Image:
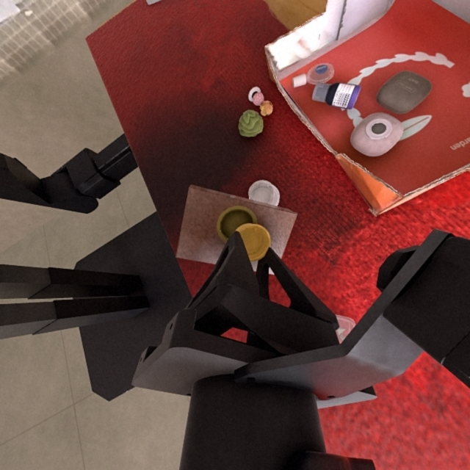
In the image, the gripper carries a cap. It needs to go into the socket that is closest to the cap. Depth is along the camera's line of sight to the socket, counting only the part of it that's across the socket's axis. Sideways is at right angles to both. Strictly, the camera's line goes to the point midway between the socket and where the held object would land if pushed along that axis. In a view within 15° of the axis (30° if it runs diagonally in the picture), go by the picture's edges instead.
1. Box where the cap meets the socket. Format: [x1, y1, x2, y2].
[200, 180, 300, 280]
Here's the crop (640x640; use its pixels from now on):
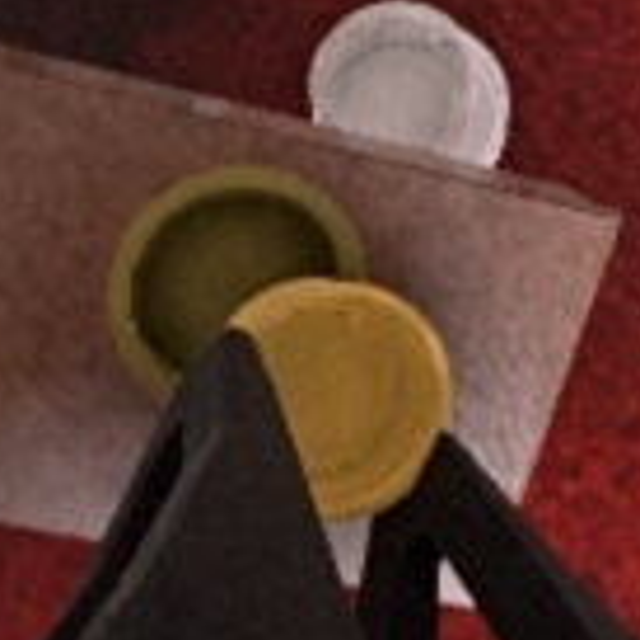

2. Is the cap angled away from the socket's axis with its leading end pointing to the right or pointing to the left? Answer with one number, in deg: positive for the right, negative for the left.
-10

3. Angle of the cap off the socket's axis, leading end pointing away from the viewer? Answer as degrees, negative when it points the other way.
4

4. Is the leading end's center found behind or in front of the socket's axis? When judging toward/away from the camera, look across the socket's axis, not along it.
Behind

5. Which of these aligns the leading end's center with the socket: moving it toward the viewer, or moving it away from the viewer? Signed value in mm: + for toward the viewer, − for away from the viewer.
11.4

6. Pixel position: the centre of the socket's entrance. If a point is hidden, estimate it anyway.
(239, 298)

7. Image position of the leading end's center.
(306, 384)

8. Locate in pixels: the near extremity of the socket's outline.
(190, 200)

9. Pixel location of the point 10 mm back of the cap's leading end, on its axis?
(330, 400)

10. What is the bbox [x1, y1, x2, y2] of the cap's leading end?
[202, 277, 406, 488]

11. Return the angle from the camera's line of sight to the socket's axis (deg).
18°

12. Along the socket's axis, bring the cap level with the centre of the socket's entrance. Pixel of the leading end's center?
(290, 354)

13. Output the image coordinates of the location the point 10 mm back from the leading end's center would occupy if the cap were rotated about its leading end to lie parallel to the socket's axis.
(320, 411)

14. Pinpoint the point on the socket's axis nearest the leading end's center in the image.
(252, 325)
